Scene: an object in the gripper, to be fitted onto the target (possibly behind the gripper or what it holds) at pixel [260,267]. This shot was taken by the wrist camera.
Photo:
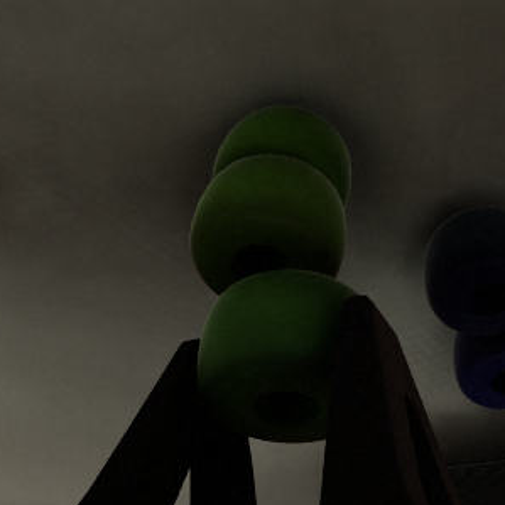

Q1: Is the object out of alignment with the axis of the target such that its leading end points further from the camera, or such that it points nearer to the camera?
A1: Nearer
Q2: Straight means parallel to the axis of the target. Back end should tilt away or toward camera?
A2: toward
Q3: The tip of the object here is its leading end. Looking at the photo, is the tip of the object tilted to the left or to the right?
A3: To the left.
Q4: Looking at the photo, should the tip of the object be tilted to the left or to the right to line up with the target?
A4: To the right.
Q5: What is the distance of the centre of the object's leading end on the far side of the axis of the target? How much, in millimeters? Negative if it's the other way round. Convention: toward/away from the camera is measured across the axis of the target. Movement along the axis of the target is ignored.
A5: 1
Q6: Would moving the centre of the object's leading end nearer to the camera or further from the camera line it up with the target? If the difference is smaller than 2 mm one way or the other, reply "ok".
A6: ok
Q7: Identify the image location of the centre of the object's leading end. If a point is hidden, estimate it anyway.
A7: (292, 314)
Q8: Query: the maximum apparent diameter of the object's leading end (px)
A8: 155 px
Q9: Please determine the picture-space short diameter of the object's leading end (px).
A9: 94 px
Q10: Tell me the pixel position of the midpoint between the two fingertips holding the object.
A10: (286, 337)
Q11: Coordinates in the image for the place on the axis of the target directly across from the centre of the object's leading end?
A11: (252, 301)
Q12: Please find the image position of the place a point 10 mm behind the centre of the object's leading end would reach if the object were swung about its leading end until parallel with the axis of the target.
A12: (284, 359)
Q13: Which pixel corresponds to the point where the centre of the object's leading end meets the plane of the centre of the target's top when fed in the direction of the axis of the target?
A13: (299, 280)
